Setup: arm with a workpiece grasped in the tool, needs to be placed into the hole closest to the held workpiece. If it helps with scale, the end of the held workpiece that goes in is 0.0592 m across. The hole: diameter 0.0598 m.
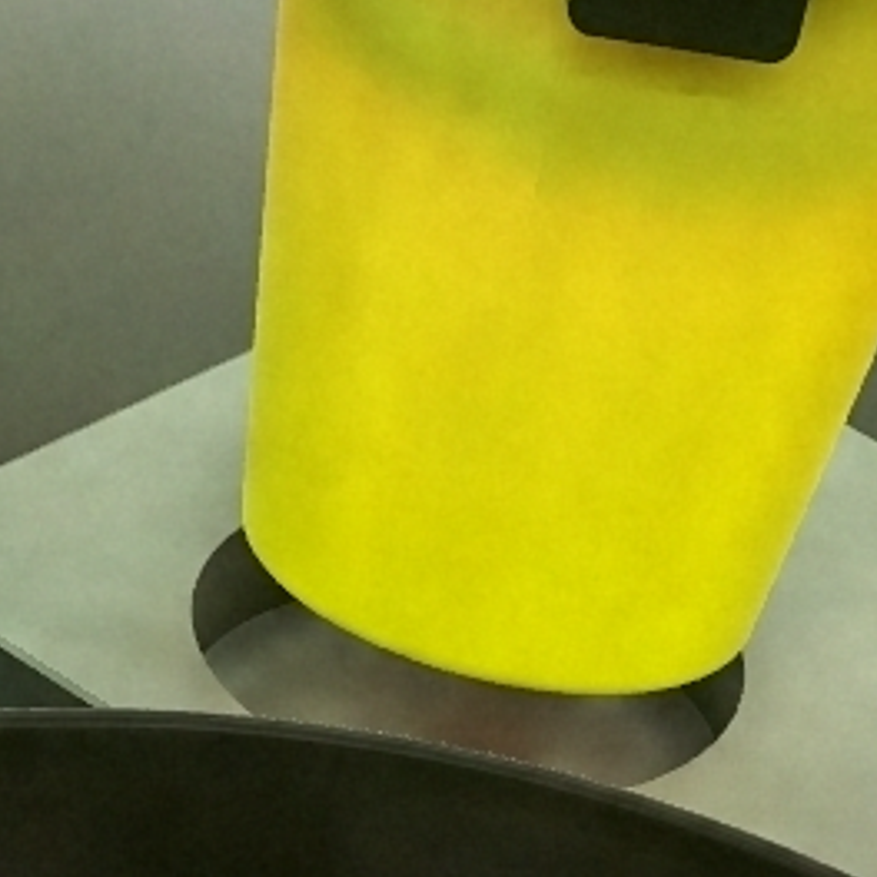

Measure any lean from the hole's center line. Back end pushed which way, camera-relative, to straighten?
Toward the camera.
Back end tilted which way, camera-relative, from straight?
Away from the camera.
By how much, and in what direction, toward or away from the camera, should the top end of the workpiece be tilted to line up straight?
9° toward the camera
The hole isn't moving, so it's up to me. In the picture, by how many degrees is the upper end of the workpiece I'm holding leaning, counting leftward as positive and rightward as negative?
-4°
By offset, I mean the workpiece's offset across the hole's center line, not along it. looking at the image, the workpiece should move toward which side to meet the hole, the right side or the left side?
the left side
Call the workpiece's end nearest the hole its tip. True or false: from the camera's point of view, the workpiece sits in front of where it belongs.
False
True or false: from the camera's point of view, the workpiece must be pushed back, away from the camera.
False
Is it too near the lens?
No
